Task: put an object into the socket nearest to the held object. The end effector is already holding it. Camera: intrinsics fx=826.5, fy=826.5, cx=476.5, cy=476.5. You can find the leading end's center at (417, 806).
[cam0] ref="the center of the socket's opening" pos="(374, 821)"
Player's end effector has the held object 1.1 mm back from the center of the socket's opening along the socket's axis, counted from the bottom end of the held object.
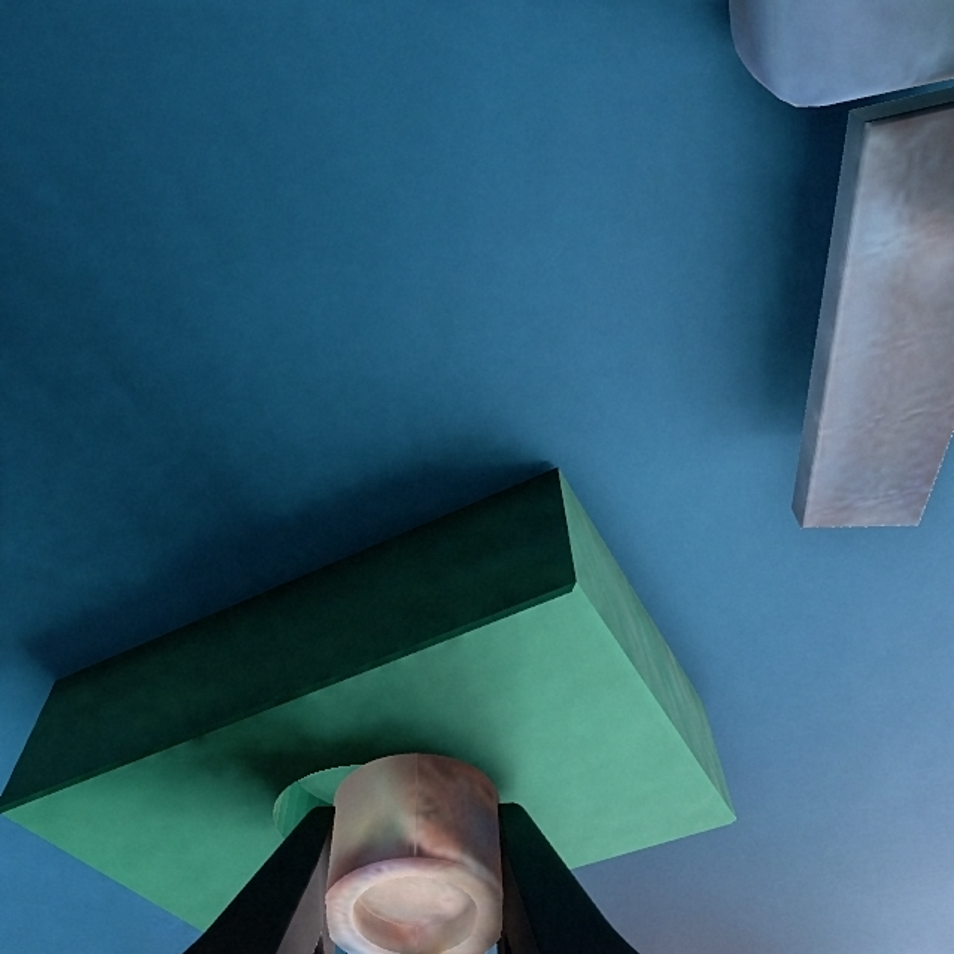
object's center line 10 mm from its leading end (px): (415, 878)
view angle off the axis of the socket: 60.5°
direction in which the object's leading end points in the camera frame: [-0.03, -0.54, 0.84]
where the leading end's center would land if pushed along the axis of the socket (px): (417, 799)
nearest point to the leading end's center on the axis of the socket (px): (373, 829)
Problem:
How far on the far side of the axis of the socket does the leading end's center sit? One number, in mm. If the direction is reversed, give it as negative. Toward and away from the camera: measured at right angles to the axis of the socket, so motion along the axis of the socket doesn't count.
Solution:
-6.0
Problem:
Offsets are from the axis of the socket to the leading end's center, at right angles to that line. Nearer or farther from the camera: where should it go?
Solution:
farther
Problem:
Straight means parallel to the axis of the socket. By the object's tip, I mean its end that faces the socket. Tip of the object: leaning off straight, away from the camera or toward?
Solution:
Away
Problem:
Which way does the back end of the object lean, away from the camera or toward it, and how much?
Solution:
Toward the camera, 5.2 degrees.
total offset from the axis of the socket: 8.2 mm
